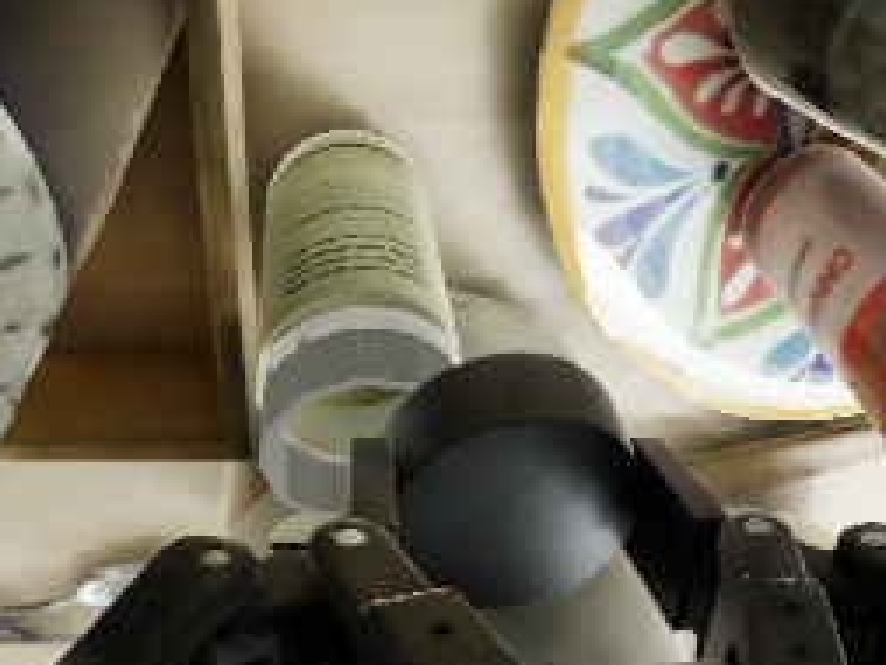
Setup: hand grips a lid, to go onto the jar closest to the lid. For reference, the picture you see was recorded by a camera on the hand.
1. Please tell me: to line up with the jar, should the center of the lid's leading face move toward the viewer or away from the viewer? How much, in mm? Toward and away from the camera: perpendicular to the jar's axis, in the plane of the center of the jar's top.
0 mm

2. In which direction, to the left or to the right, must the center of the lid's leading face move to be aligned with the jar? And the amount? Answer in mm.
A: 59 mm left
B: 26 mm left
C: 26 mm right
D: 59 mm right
B

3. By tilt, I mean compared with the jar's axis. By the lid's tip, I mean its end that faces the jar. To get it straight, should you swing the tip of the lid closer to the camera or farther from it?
closer

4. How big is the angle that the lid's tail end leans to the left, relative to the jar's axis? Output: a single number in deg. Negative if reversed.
-1

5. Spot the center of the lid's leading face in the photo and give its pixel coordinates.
[498, 455]

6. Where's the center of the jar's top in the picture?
[368, 459]

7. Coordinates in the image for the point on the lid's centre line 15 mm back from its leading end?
[512, 506]

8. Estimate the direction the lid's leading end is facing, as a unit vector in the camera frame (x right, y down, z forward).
[-0.03, -0.52, 0.85]

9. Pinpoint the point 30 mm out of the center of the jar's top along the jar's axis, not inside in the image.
[377, 578]

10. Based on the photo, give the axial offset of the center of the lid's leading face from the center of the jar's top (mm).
5 mm

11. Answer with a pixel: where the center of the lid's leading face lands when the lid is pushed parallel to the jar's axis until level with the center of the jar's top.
[494, 438]

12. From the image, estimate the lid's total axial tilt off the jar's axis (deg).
6°
